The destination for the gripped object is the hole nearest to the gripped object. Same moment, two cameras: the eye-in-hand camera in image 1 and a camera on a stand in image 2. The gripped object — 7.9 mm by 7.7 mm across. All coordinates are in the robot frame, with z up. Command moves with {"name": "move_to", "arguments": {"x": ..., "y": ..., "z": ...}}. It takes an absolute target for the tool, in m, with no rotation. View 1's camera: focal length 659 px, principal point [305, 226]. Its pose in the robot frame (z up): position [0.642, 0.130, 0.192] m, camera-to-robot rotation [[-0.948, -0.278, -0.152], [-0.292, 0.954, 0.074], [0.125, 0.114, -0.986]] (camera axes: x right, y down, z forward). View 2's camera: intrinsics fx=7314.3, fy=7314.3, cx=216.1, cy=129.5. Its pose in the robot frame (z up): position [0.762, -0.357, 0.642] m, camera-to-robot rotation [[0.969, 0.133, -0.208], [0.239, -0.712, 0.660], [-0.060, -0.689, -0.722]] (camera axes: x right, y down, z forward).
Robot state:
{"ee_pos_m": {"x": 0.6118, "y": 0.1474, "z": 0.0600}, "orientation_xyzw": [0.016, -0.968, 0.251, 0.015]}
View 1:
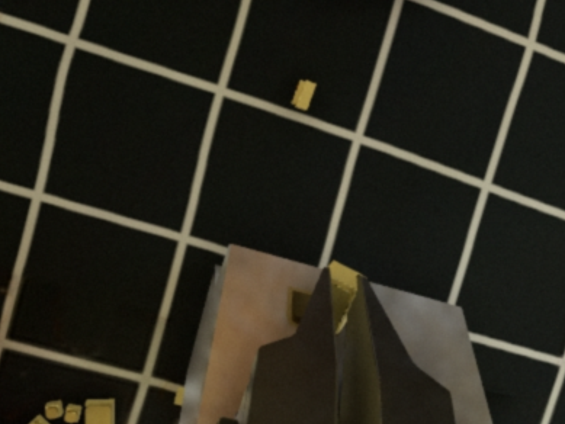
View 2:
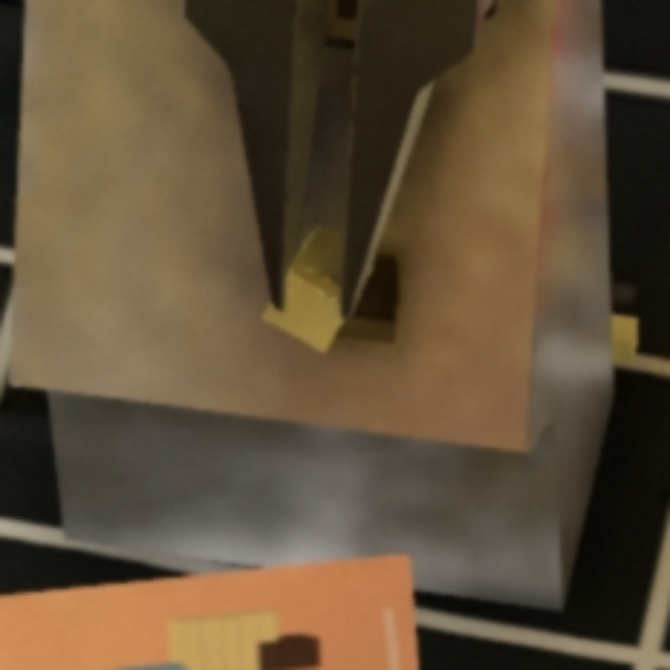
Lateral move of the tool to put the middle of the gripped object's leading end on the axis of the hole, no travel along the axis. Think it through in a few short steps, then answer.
Now at {"x": 0.6118, "y": 0.1474, "z": 0.0600}
Move by {"x": 0.0020, "y": -0.0017, "z": -0.0031}
x: 0.6118 + 0.0020 = 0.6138
y: 0.1474 - 0.0017 = 0.1457
z: 0.0600 - 0.0031 = 0.0569
=> {"name": "move_to", "arguments": {"x": 0.6138, "y": 0.1457, "z": 0.0569}}
